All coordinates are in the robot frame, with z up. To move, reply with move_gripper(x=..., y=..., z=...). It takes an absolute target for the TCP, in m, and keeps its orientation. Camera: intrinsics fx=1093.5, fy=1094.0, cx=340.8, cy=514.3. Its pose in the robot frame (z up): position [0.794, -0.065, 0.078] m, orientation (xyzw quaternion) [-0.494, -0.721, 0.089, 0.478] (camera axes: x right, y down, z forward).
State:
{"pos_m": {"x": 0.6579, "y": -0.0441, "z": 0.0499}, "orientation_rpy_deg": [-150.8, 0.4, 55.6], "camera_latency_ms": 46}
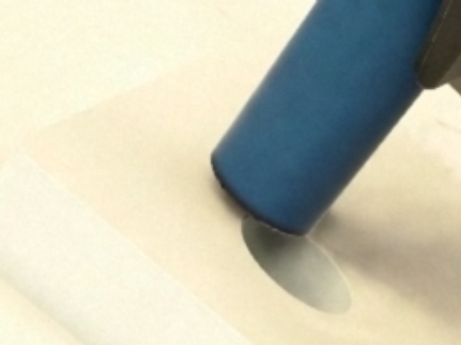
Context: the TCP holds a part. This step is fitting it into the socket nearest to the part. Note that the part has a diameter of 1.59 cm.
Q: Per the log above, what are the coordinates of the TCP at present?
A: {"x": 0.6579, "y": -0.0441, "z": 0.0499}

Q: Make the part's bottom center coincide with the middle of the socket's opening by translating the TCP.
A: move_gripper(x=0.6637, y=-0.0359, z=0.0477)

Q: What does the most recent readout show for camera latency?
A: 46 ms
